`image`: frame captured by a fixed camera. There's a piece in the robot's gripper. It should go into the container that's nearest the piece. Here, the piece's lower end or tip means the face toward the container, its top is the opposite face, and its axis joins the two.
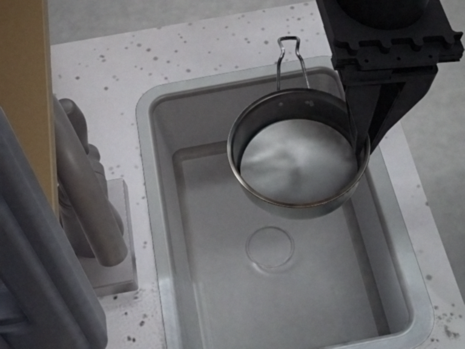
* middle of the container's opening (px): [269, 202]
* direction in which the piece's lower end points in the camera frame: [0.08, 0.52, 0.85]
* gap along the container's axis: 49.0 mm
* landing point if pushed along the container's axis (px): [298, 202]

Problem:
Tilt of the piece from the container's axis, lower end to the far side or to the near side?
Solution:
far side

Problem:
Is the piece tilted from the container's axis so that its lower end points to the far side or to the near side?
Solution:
far side

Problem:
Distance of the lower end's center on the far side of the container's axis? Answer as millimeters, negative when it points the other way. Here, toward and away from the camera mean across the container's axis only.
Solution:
-1.0

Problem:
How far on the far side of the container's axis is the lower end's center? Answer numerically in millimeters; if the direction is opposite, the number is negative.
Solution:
-1.0
